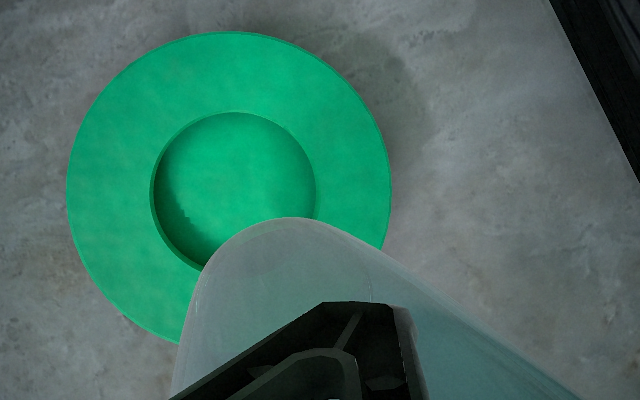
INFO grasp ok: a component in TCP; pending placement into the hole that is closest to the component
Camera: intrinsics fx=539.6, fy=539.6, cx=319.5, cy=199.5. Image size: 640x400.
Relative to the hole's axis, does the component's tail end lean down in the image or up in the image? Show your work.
Leading end at x=284, y=299
10 mm back along its center line: x=290, y=315
If it were straight, that would be at x=287, y=308
The difference has a component of 7.6 px down in the image
At about 3.31 px/mm, that's 7.6 / 3.31 = 2.3 mm
Its tail end leans asin(2.3 / 10) = 13° that way, so its leading end points up in the image
Answer: Down
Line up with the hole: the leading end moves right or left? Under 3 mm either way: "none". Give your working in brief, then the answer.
Leading end at x=284, y=299, hole at x=237, y=195
Gap along the axis ≈ 31.2 mm
Pushed straight in, it lands at x=275, y=279
Its miss has a component of 36.9 px right
Scale that way ≈ 2.73 px/mm
Offset = 36.9 / 2.73 = 13.5 mm
Answer: Left
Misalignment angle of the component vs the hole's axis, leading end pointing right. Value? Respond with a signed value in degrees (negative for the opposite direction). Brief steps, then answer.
Leading end at x=284, y=299
10 mm back along its center line: x=290, y=315
If it were straight, that would be at x=287, y=308
The difference has a component of 3.2 px right
At about 3.35 px/mm, that's 3.2 / 3.35 = 1.0 mm
Its tail end leans asin(1.0 / 10) = 6° that way, so its leading end points left
Answer: -6
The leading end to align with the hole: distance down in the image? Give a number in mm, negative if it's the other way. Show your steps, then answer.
Leading end at x=284, y=299, hole at x=237, y=195
Gap along the axis ≈ 31.2 mm
Pushed straight in, it lands at x=275, y=279
Its miss has a component of 85.0 px down in the image
Scale that way ≈ 2.7 px/mm
Offset = 85.0 / 2.7 = 31.5 mm
Answer: -31.5
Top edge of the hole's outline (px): x=236, y=109
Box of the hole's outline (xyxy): [150, 109, 320, 278]
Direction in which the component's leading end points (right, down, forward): [-0.26, -0.29, 0.92]
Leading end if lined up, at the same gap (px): x=239, y=200
